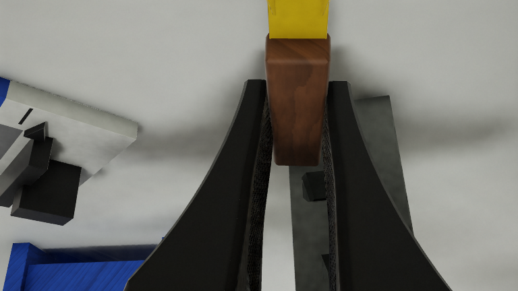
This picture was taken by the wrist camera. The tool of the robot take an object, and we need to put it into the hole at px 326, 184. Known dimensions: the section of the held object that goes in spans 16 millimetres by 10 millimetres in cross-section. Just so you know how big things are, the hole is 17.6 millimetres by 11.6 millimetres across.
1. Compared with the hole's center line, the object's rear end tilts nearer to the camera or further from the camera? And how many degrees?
3° nearer
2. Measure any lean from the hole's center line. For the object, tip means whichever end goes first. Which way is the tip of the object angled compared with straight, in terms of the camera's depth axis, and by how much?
Away from the camera, 3°
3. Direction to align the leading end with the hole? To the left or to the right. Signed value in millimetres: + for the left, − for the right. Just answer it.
-7.0
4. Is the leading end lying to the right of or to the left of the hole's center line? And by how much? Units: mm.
7.0 mm left
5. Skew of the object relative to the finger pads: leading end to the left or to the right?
left
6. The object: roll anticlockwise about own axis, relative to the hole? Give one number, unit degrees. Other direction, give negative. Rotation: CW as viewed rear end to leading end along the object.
-5
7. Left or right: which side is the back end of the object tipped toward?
Right
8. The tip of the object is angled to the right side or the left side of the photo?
It is angled to the left side.
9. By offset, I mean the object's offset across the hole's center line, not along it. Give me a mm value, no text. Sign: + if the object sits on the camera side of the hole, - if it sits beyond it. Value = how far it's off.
-9.7
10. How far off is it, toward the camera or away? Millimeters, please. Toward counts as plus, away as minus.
-9.7 mm
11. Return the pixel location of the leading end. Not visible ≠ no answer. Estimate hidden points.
(297, 154)
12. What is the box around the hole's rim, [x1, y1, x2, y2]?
[301, 167, 353, 202]
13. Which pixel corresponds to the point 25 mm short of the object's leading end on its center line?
(297, 120)
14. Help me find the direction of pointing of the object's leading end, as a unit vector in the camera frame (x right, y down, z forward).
[0.07, 0.44, 0.89]
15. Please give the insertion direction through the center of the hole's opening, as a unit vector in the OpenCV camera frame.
[0.21, 0.45, 0.86]
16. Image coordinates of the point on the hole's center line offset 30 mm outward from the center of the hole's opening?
(317, 147)
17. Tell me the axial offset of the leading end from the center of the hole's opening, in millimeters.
10.5
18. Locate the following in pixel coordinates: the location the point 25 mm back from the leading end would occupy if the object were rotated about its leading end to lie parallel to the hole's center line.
(285, 119)
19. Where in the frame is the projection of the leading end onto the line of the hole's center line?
(323, 173)
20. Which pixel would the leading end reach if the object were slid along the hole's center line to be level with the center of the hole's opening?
(301, 167)
